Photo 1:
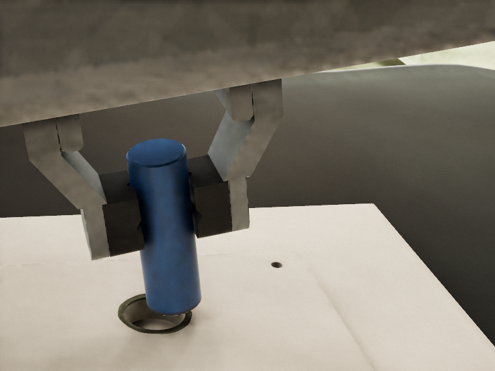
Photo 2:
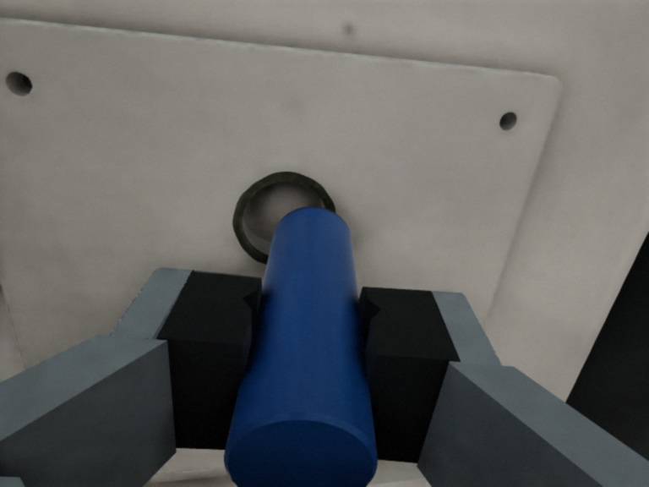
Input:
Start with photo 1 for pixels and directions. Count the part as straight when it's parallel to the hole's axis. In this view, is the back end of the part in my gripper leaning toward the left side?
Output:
Yes
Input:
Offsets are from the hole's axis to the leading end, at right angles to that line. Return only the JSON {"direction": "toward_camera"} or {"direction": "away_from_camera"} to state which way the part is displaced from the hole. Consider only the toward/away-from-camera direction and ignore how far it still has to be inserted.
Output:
{"direction": "toward_camera"}
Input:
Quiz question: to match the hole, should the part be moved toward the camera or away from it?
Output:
Away from it
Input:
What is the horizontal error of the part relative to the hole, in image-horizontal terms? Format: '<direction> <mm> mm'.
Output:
right 5.4 mm
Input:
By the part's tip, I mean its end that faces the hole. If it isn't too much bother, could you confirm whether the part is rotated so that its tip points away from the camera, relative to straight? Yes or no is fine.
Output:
Yes
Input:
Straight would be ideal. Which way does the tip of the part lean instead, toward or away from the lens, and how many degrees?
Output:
Away from the lens, 5°
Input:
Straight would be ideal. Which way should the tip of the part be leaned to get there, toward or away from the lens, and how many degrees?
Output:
Toward the lens, 5°
